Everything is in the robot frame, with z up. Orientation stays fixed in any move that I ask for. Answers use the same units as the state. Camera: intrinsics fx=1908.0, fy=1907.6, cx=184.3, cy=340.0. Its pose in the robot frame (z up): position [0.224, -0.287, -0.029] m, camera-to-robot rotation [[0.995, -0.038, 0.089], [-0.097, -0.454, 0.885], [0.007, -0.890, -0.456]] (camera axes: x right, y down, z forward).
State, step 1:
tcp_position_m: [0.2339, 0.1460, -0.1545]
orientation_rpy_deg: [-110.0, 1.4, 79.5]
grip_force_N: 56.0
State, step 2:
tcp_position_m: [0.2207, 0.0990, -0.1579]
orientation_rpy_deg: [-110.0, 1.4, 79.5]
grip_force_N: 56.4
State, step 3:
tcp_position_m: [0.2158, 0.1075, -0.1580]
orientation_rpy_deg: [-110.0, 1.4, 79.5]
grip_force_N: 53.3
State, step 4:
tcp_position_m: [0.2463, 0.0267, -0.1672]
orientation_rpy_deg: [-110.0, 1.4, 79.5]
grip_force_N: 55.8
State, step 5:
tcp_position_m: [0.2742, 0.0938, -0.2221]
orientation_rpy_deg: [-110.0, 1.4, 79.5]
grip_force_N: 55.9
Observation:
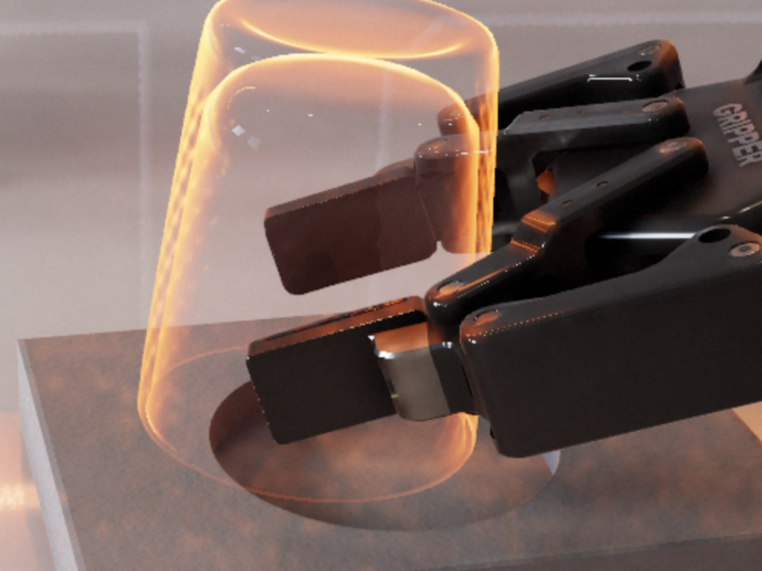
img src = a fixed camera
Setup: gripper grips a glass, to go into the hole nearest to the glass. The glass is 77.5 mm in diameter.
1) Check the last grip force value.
55.9 N
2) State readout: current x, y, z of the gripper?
[0.2742, 0.0938, -0.2221]
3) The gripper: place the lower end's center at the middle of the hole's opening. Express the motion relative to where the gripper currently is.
[0.0173, -0.0043, -0.0033]
